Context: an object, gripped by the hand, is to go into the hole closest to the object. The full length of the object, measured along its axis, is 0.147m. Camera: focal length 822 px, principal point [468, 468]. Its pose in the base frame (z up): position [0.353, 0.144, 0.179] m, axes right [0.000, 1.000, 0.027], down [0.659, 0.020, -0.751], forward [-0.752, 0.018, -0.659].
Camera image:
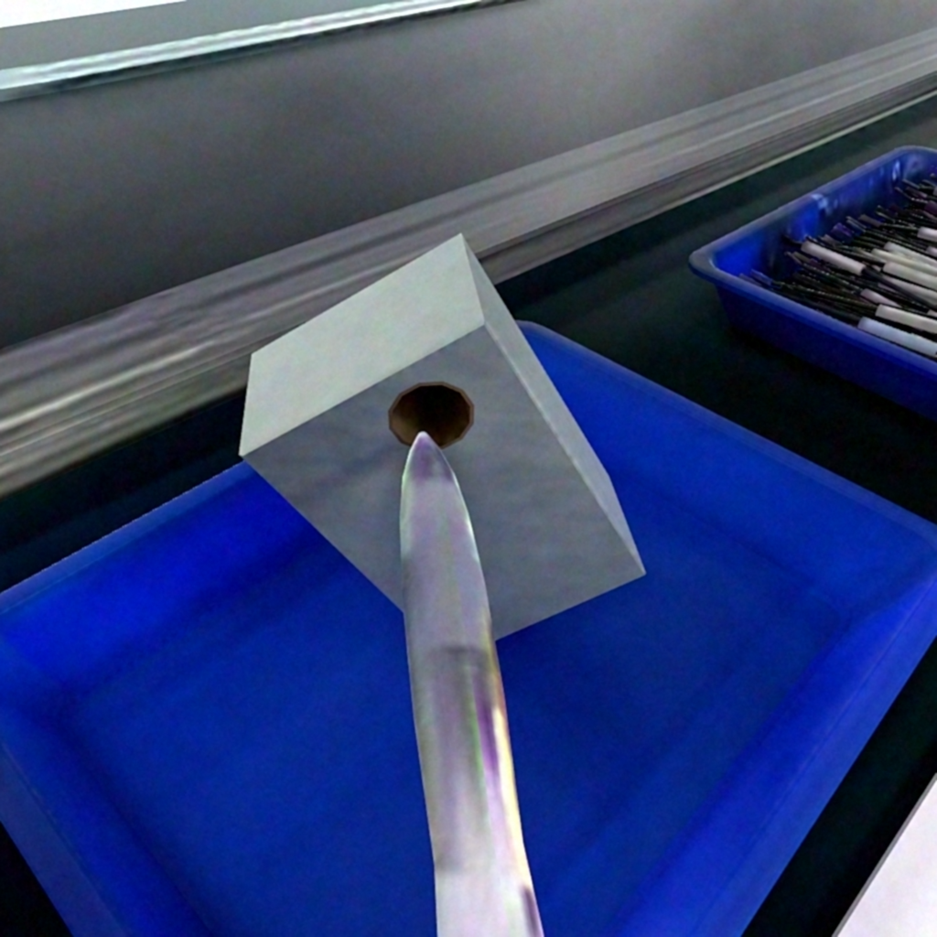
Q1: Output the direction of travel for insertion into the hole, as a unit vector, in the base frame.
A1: [-0.99, -0.13, 0.00]
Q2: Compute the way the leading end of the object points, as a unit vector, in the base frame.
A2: [-0.99, -0.12, -0.02]
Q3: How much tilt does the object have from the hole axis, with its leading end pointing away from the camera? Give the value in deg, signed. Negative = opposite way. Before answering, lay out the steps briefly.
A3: Leading end at [422, 435]
50 mm back along its center line: [447, 621]
If it were straight, that would be at [448, 625]
The difference has a component of 4.1 px towards the camera
At about 3.78 px/mm, that's 4.1 / 3.78 = 1.1 mm
Its back end leans asin(1.1 / 50) = 1° that way, so its leading end points away from the camera
Answer: 1
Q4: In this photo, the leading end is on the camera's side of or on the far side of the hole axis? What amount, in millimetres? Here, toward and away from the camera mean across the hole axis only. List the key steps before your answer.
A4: Leading end at [422, 435], hole at [431, 417]
Gap along the axis ≈ 3.1 mm
Pushed straight in, it lands at [421, 426]
Its miss has a component of 7.9 px away from the camera
Scale that way ≈ 3.71 px/mm
Offset = 7.9 / 3.71 = 2.1 mm
Answer: Far side, 2.1 mm
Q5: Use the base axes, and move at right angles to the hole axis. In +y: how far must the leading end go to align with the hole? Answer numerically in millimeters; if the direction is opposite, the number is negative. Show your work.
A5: Move right ≈ 2.4 mm, along [-0.13, 0.99, 0.11]
Move away from the camera ≈ -2.1 mm, along [-0.01, 0.10, -0.99]
y: 2.4 × 0.99 + -2.1 × 0.1 = 2.2 mm
Answer: 2.2
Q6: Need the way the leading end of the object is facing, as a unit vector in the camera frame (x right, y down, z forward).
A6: [-0.12, -0.64, 0.76]
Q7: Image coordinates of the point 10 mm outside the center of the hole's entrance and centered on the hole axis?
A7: [436, 447]
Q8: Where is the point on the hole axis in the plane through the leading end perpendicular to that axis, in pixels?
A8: [432, 426]
